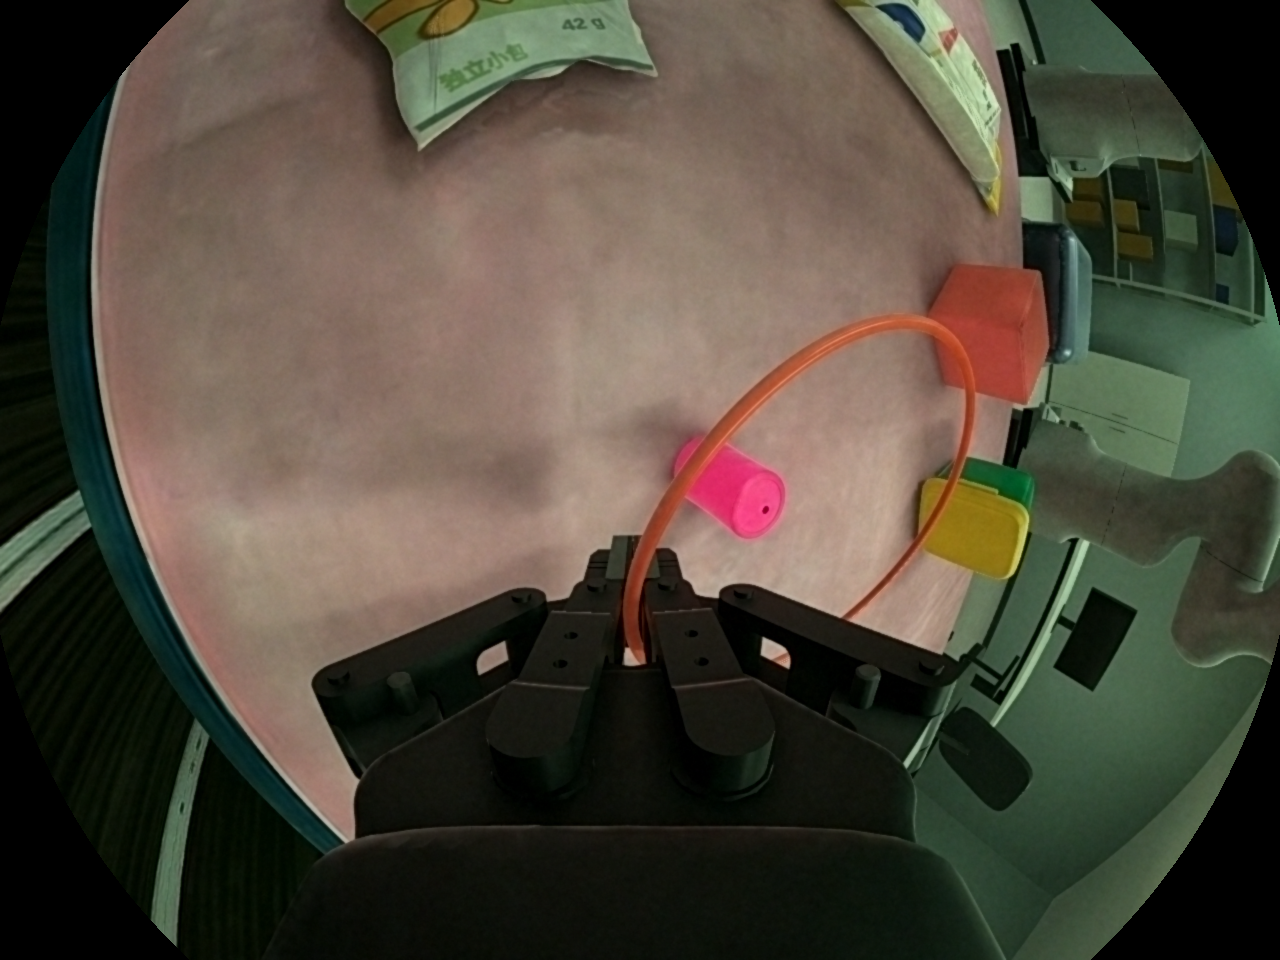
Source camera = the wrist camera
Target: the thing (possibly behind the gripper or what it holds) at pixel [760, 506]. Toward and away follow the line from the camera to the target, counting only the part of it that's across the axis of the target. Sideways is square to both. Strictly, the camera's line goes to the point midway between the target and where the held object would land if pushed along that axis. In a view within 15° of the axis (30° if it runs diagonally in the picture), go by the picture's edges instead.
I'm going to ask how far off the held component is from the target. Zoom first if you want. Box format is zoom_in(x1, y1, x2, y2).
zoom_in(530, 130, 1280, 880)
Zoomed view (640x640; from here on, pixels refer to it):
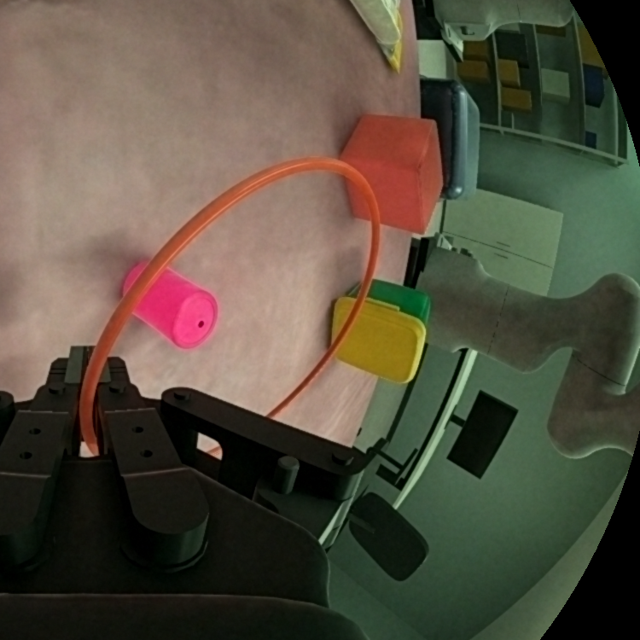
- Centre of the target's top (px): (196, 321)
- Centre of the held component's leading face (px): (258, 345)
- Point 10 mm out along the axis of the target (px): (211, 329)
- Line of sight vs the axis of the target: 47.6°
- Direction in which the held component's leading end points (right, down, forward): [-0.39, -0.55, 0.74]
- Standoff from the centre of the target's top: 35.9 mm
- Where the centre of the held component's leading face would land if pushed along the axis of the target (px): (198, 312)
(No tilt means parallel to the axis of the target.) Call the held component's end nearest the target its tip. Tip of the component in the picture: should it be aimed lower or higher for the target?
lower
